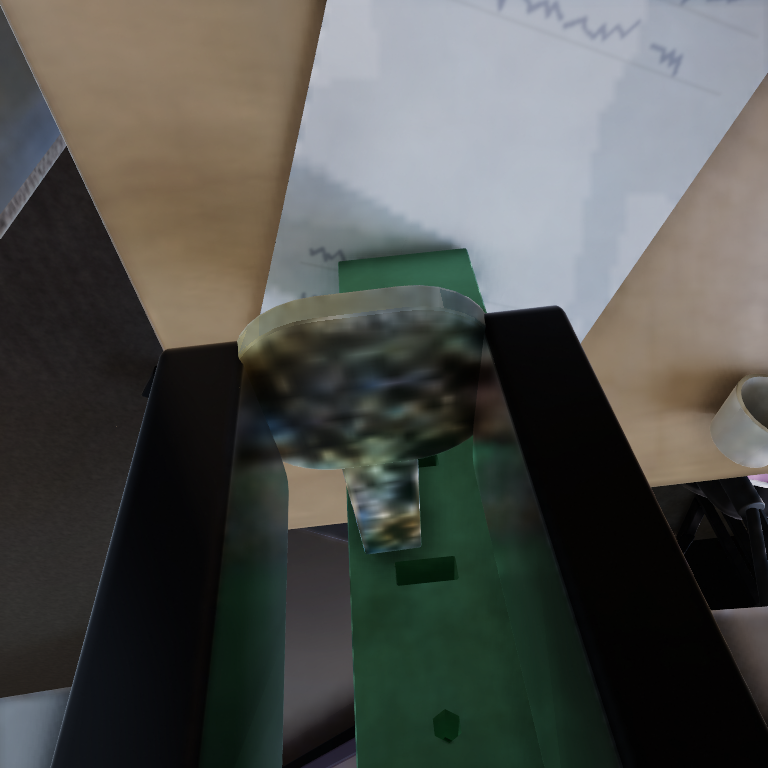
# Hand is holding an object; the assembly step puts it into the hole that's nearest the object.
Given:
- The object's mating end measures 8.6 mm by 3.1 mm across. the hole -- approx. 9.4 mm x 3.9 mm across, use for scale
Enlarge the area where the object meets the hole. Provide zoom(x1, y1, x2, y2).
zoom(300, 390, 610, 700)
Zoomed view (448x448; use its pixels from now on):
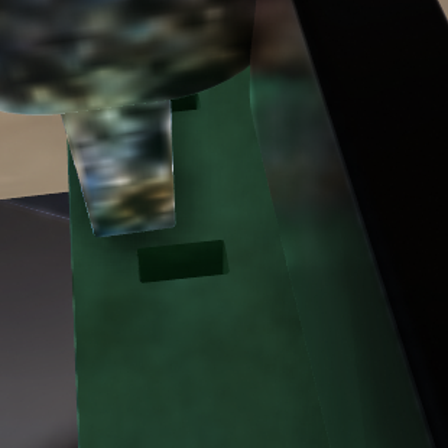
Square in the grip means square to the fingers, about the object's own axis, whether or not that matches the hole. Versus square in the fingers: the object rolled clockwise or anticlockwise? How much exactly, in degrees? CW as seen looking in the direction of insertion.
Anticlockwise, 1°
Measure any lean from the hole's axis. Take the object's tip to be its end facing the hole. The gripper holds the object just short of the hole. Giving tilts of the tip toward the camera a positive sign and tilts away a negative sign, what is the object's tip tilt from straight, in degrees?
-11°
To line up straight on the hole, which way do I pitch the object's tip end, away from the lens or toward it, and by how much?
Toward the lens, 11°
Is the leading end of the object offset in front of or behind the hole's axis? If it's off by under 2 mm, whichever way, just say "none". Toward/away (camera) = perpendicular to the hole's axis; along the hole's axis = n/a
Behind
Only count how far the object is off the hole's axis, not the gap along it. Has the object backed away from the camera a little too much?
Yes
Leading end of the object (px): [133, 218]
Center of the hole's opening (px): [182, 261]
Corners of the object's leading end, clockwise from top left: [91, 209], [171, 199], [175, 227], [94, 238]
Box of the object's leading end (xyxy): [91, 199, 175, 238]
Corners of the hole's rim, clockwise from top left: [136, 248], [223, 239], [229, 273], [139, 283]
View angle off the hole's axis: 28°
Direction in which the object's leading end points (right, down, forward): [0.06, 0.56, 0.83]
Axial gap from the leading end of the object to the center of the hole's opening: 3.8 mm
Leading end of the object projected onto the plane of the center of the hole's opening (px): [135, 236]
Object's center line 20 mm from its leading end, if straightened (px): [118, 100]
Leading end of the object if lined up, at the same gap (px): [181, 243]
